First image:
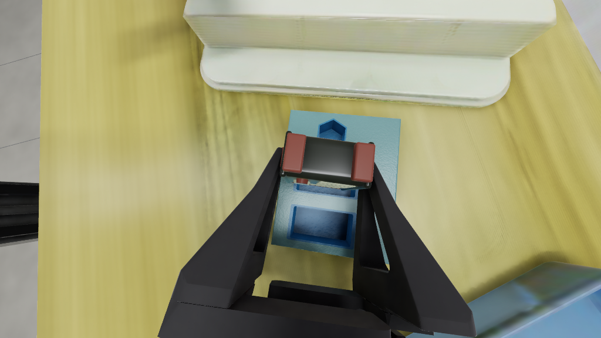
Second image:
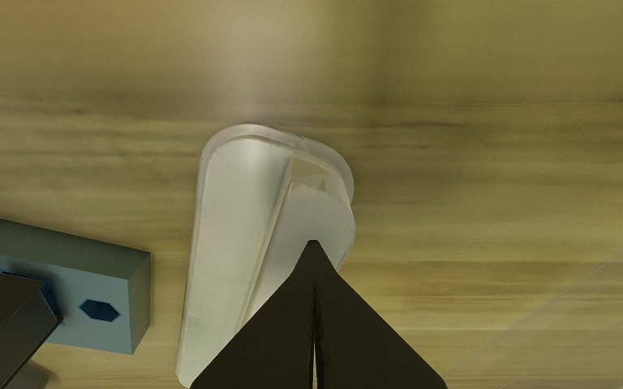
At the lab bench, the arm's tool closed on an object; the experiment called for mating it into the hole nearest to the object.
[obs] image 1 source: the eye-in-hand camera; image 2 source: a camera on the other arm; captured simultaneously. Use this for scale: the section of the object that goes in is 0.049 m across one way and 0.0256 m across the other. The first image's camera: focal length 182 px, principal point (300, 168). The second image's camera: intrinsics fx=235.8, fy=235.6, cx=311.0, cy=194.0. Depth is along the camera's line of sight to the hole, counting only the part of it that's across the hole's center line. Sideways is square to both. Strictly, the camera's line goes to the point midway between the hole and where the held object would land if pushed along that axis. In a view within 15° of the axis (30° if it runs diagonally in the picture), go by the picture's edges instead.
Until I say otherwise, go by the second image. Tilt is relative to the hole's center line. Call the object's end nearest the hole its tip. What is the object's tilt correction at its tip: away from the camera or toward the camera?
The tip needs 4.8° away from the camera.

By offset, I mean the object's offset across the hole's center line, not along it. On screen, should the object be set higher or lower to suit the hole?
lower

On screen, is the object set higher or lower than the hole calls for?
higher

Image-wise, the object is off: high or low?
High

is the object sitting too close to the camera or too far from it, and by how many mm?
too close to the camera, 9.8 mm

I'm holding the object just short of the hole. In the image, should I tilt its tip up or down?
Down

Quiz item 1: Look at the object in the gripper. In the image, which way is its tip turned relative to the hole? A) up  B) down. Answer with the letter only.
A
